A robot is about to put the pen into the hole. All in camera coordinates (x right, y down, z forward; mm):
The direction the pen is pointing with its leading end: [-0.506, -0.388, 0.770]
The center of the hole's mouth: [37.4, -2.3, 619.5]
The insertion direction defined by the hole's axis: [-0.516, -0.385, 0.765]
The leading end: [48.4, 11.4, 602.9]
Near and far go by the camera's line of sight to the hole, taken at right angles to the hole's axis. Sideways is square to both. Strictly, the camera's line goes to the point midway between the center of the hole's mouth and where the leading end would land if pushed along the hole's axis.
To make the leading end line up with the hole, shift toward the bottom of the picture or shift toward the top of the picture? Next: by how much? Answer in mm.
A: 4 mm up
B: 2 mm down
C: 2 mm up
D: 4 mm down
A
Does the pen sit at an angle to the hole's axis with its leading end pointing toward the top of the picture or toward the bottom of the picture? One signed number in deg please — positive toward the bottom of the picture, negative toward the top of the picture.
0
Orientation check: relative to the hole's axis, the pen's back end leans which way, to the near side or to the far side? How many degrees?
1° to the near side
